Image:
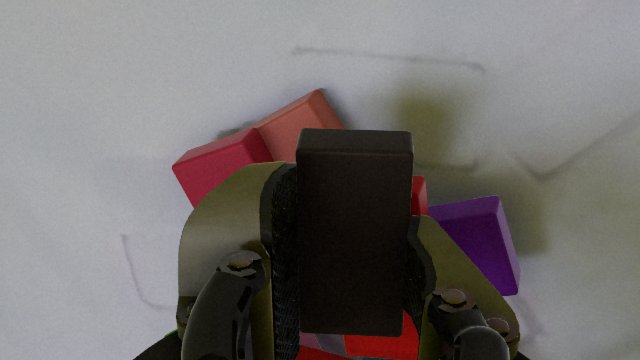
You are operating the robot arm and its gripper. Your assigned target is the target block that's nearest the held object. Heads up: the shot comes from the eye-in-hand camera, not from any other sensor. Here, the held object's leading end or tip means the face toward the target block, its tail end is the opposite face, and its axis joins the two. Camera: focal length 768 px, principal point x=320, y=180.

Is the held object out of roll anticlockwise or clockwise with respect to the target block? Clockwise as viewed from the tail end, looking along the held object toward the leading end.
clockwise

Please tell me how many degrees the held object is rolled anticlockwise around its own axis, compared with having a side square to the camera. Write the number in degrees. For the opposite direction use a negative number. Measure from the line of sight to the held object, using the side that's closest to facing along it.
2

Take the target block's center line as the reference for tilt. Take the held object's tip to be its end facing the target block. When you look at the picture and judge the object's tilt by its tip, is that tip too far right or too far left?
The tip is too far left.

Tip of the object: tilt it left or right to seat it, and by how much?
Right by 12°

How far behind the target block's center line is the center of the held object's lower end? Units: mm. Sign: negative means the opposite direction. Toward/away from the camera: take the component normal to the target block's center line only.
-20.7

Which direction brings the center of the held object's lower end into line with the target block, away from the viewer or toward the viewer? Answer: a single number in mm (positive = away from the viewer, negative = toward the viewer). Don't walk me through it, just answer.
20.7
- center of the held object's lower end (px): x=353, y=224
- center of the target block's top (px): x=378, y=282
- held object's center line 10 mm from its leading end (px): x=352, y=244
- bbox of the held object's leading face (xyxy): [299, 126, 412, 310]
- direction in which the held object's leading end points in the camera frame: [0.07, -0.50, 0.86]
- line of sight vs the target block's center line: 37 degrees
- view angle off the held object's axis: 33 degrees
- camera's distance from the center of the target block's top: 23.3 cm
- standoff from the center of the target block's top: 7.6 mm
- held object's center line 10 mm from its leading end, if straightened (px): x=344, y=243
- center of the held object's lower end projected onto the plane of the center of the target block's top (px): x=360, y=210
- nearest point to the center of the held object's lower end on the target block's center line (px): x=373, y=297
